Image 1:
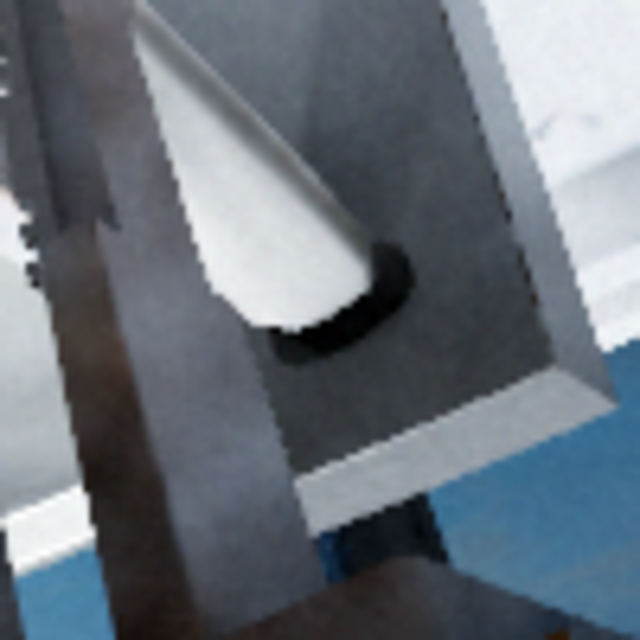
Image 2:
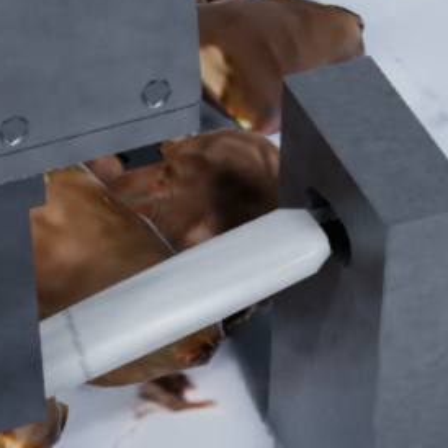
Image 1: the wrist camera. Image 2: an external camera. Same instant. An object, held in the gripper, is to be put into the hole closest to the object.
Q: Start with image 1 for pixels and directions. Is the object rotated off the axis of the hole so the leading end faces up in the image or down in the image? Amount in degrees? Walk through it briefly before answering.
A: Leading end at (333, 301)
30 mm back along its center line: (202, 174)
If it were straight, that would be at (205, 227)
The difference has a component of 45.3 px up in the image
At about 8.21 px/mm, that's 45.3 / 8.21 = 5.5 mm
Its tail end leans asin(5.5 / 30) = 11° that way, so its leading end points down in the image
=> 11° down
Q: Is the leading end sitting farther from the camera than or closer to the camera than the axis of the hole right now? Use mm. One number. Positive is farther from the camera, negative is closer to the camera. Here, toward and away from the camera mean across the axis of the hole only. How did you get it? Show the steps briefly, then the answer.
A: Image 1: leading end at (333, 301), hole at (339, 304)
Image 2: leading end at (321, 228), hole at (328, 227)
Let g be the gap along the axis, d the offset away from image 1's camera, and s the offset downward in image 1
s ≈ 0.1 mm
In image 1 it looks 0.9 mm out along the axis: 0.59 g + 0.81 d = 0.9
In image 2 it looks 1.4 mm out along the axis: 0.94 g + 0.02 d - 0.34 s = 1.4
Solving: g = 1.5 mm, d = 0.0 mm
=> 0.0
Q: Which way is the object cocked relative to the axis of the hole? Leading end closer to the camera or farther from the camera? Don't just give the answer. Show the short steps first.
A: Leading end at (333, 301)
30 mm back along its center line: (202, 174)
If it were straight, that would be at (205, 227)
The difference has a component of 35.1 px farther from the camera
At about 6.1 px/mm, that's 35.1 / 6.1 = 5.8 mm
Its tail end leans asin(5.8 / 30) = 11° that way, so its leading end points closer to the camera
=> Closer
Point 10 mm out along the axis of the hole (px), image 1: (300, 281)
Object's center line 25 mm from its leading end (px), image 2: (217, 277)
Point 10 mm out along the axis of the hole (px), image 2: (285, 238)
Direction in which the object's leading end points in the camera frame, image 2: [0.90, -0.41, 0.14]
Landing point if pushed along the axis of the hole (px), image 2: (328, 226)
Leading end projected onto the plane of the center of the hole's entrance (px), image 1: (339, 305)
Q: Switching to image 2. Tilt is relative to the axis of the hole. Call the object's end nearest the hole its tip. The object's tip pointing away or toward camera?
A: toward
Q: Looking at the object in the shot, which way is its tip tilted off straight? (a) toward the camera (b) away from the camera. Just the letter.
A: a
